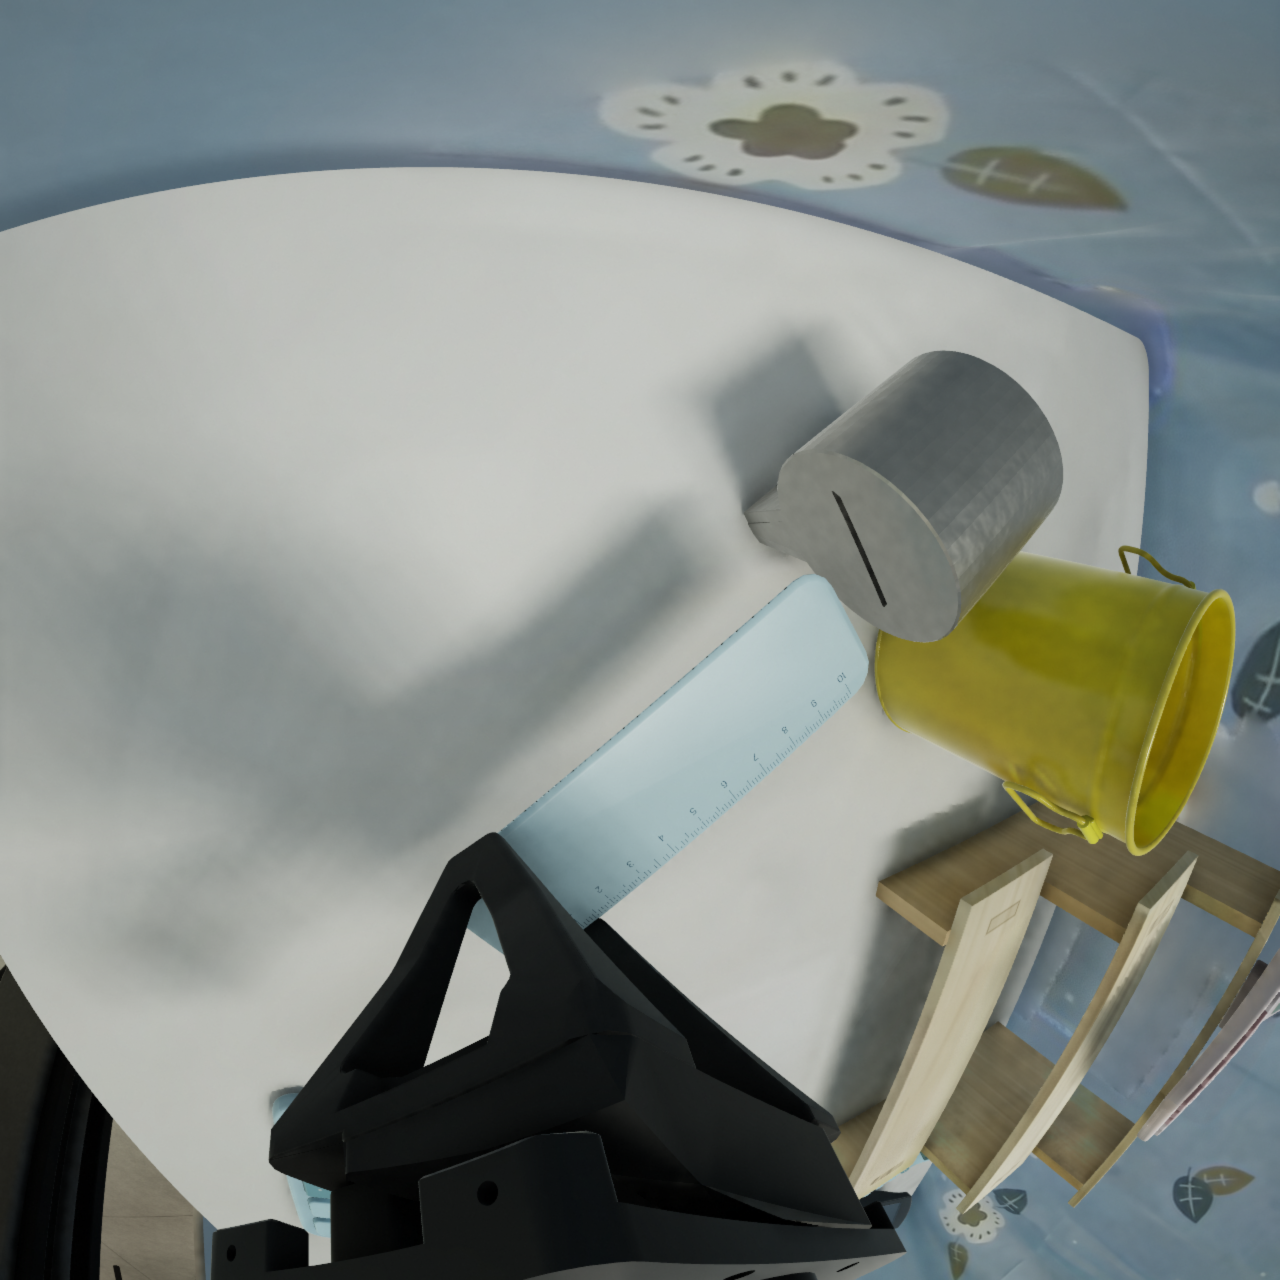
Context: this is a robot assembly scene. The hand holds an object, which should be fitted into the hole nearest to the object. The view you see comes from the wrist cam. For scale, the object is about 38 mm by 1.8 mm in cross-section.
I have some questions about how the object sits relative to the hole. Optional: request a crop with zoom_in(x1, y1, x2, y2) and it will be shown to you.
zoom_in(380, 270, 1060, 950)
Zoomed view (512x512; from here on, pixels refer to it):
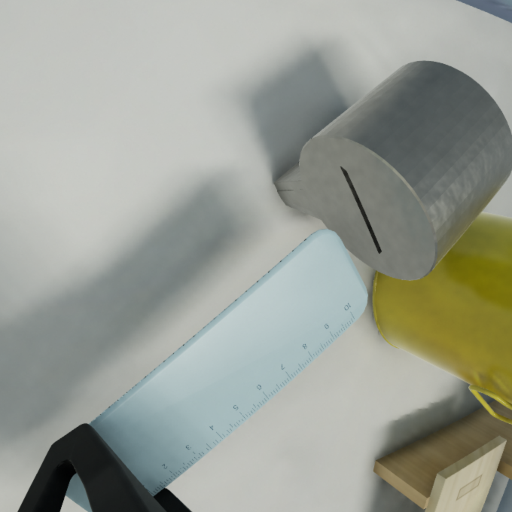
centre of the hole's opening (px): (363, 212)
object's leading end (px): (354, 263)
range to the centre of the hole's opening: 17.8 cm
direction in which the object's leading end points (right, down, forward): [0.76, -0.64, 0.11]
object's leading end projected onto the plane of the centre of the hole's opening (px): (387, 230)

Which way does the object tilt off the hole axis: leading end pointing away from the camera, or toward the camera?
toward

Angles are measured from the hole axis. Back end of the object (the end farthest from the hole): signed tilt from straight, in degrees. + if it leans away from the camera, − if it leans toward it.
4°

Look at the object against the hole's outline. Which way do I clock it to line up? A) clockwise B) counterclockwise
A

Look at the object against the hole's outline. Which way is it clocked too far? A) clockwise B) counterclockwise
B

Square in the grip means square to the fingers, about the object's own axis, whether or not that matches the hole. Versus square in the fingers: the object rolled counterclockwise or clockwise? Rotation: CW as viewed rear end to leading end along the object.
counterclockwise
